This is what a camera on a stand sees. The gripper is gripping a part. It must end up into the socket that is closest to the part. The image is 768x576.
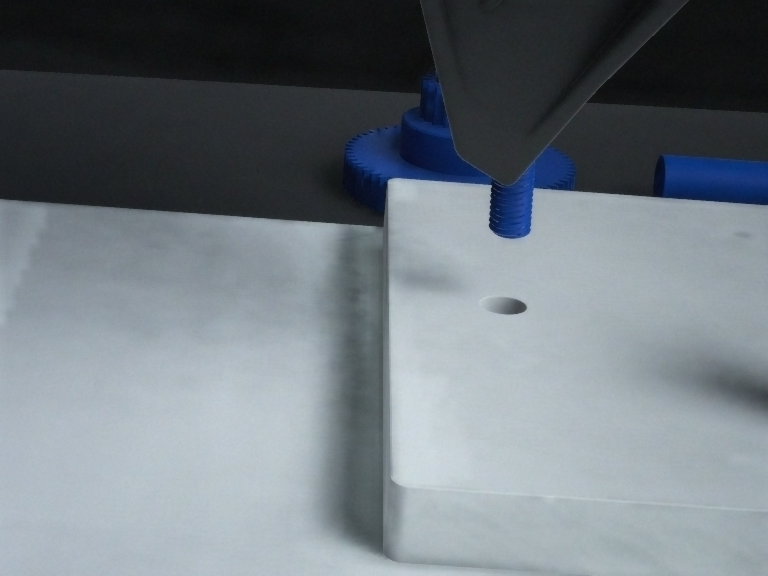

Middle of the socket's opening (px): [503, 304]
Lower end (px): [509, 228]
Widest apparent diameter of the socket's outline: 46 px
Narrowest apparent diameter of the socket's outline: 17 px
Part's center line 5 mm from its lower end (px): [511, 206]
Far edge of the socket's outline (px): [504, 296]
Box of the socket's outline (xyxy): [480, 295, 526, 313]
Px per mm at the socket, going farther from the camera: 1.9
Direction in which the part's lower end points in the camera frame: [-0.01, 0.85, 0.53]
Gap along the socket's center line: 15.8 mm
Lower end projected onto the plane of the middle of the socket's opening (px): [501, 304]
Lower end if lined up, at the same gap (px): [511, 228]

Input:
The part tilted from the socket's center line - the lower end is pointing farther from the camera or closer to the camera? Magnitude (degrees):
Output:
10 degrees farther
